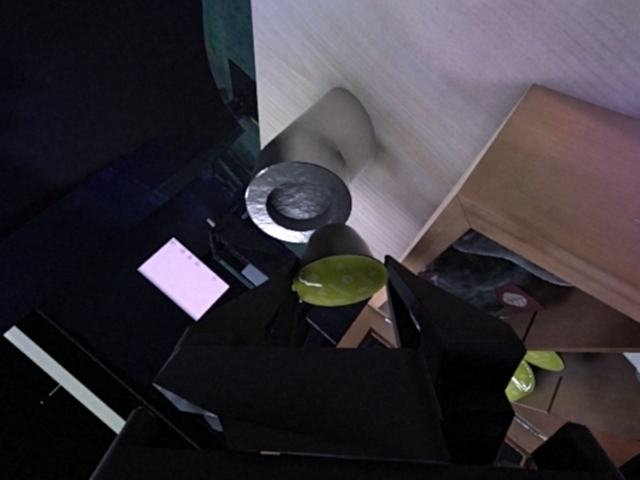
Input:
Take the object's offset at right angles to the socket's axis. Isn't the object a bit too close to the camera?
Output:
No
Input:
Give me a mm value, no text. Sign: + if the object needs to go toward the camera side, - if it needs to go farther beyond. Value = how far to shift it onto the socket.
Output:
8.3
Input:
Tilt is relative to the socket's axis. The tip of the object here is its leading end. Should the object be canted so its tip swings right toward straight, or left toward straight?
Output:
Right
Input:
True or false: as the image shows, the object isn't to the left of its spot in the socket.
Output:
True
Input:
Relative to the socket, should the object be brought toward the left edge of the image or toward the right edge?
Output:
It should be brought toward the left edge.
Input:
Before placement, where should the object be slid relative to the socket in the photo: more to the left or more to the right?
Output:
It should be slid more to the left.
